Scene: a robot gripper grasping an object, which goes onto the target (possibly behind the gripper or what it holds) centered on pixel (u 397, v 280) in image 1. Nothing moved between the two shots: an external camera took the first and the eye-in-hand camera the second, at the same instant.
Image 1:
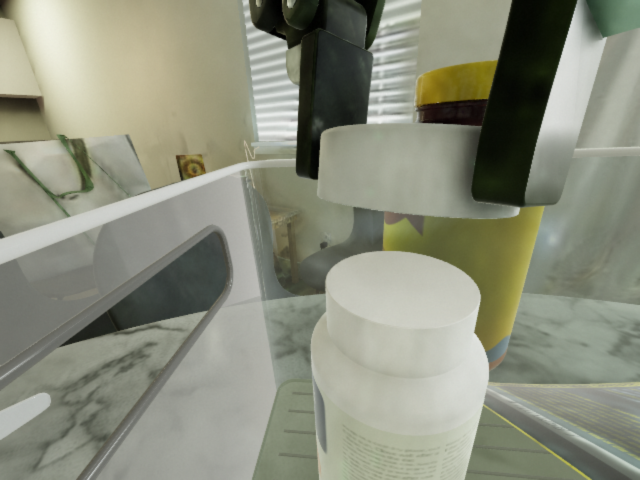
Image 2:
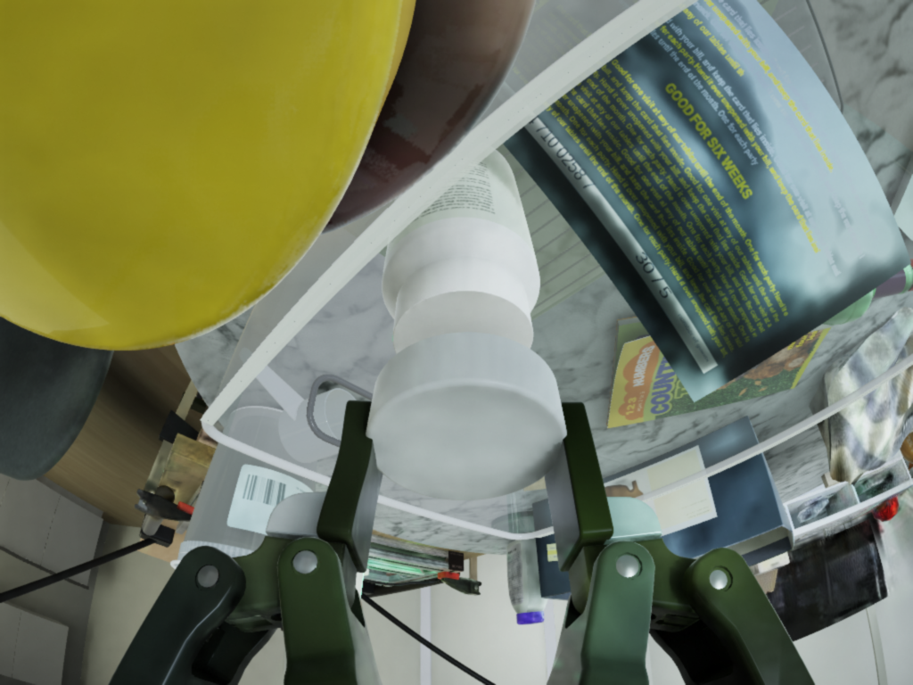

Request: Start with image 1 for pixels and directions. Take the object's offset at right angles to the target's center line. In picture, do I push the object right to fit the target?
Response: No
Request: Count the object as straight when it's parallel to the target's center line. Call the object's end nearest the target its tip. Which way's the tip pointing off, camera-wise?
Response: Toward the camera.
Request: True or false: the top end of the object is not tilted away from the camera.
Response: False
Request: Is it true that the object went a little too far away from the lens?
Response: Yes
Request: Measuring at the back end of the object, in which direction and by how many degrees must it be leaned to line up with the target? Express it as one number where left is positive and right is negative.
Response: +4°
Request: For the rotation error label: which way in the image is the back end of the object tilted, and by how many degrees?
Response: Right, 4°
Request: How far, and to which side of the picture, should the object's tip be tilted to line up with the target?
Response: 4° to the right
